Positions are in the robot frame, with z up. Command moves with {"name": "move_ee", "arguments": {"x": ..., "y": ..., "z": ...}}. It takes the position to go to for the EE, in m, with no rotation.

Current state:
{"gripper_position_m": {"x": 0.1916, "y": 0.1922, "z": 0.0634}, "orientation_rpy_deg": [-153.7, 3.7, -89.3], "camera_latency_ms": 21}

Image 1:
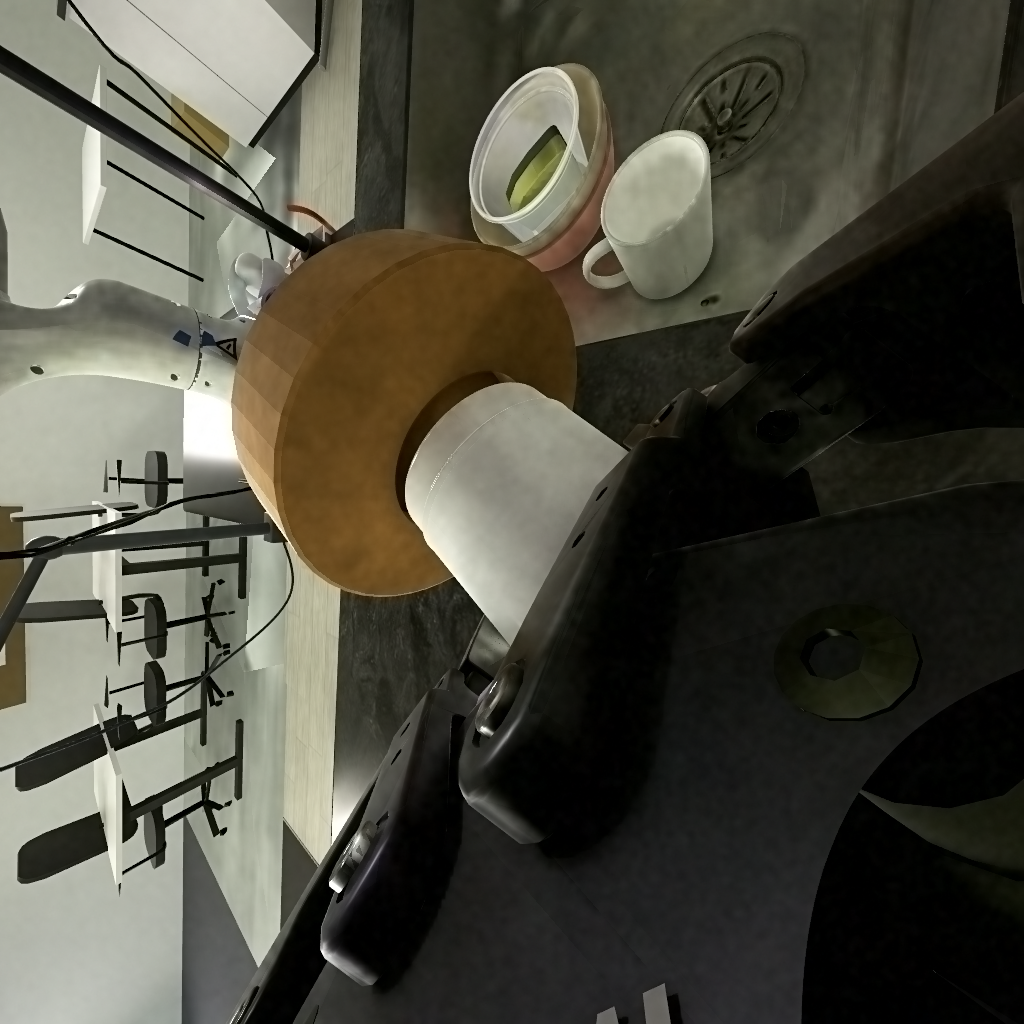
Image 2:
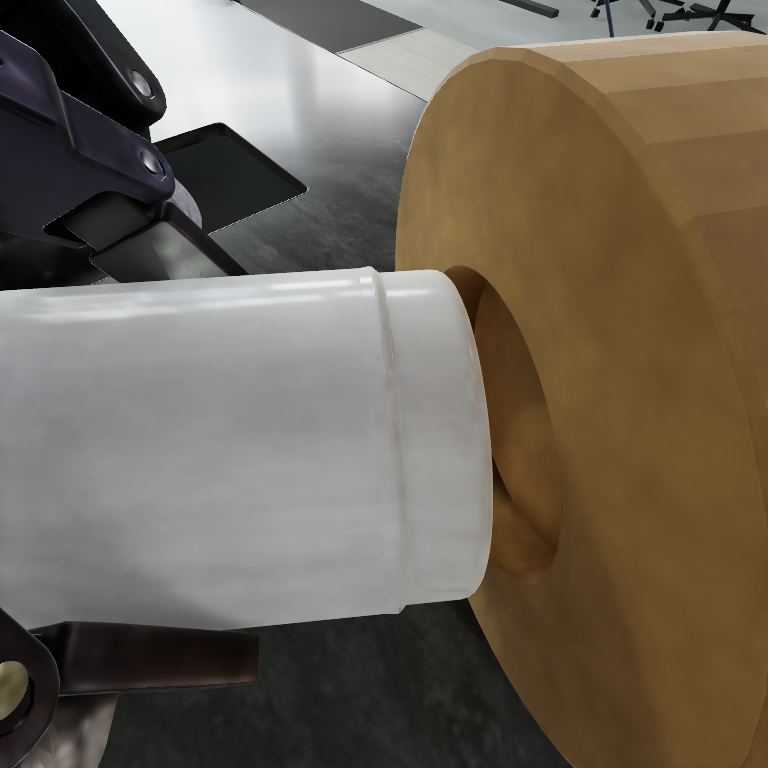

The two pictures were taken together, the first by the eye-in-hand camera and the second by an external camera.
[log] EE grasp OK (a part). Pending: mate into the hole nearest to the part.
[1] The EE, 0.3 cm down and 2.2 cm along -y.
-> {"name": "move_ee", "arguments": {"x": 0.1916, "y": 0.1702, "z": 0.0604}}
